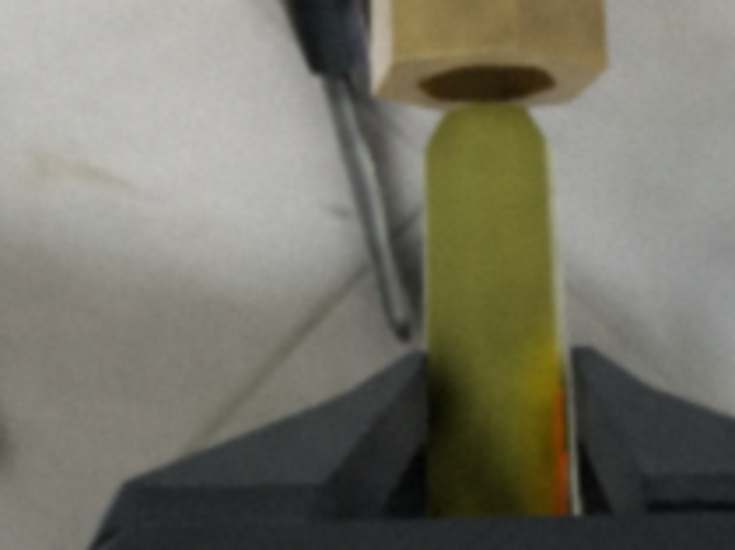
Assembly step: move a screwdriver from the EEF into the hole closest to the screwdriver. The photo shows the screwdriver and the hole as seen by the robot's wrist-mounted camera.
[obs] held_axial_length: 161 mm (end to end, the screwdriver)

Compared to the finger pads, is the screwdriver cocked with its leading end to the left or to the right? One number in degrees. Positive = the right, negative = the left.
0
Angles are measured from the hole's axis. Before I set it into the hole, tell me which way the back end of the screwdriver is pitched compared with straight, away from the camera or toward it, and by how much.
Toward the camera by 5°
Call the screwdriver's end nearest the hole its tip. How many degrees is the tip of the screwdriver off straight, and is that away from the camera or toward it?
5°, away from the camera
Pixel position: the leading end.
[487, 112]
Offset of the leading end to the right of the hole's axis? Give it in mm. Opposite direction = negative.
0.0
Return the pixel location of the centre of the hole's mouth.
[486, 84]
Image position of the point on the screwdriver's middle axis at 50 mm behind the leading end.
[496, 456]
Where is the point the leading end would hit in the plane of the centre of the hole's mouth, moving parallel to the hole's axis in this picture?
[486, 79]
